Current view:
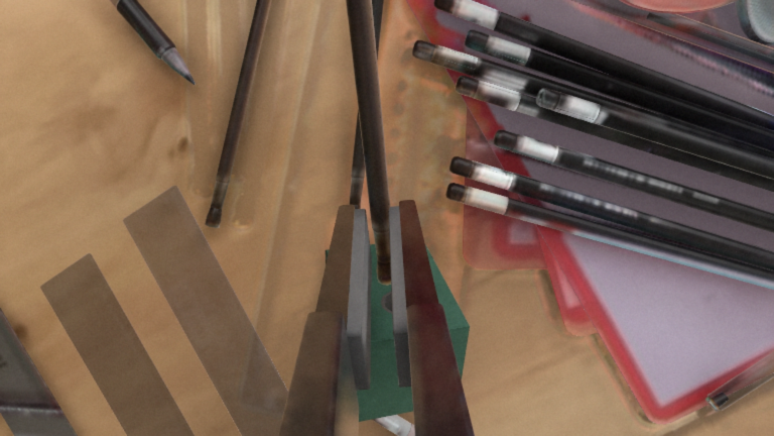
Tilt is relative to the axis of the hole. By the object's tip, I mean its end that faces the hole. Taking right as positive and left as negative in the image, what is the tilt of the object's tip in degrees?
6°

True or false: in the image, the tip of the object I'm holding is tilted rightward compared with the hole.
True

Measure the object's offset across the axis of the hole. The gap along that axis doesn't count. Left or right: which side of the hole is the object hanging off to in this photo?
left

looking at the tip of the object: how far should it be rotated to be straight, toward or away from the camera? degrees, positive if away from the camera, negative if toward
-2°

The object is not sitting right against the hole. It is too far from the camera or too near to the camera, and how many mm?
Too near to the camera, by 3.2 mm.

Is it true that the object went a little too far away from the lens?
No

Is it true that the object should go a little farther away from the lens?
Yes
